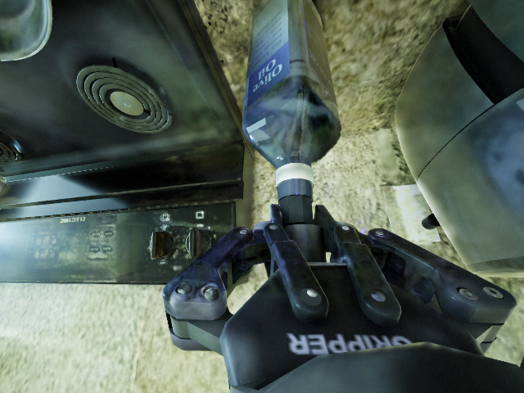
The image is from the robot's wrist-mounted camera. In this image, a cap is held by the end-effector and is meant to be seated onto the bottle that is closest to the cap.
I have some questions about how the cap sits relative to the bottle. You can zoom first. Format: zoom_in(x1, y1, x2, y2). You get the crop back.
zoom_in(260, 180, 360, 280)
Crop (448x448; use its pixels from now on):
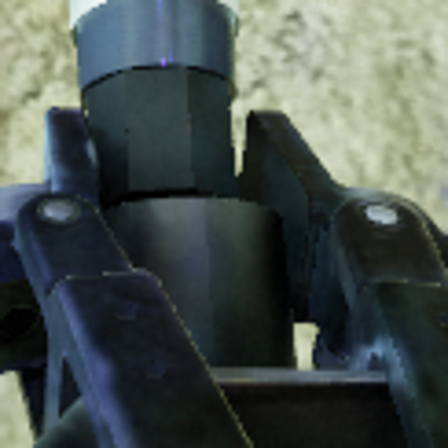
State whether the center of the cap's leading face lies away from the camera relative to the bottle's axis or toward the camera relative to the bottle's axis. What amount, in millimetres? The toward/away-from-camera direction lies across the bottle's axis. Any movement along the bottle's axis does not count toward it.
Unclear from this view: probably between 7.0 mm toward and 3.0 mm away. A closer look or another angle would help.
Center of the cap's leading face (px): (182, 224)
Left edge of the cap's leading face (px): (86, 227)
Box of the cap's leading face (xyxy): [86, 196, 283, 248]
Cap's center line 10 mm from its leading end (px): (186, 284)
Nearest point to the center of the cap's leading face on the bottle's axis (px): (164, 230)
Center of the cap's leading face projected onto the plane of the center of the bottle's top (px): (181, 204)
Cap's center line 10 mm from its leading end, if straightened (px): (186, 284)
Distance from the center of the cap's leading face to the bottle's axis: 4.6 mm
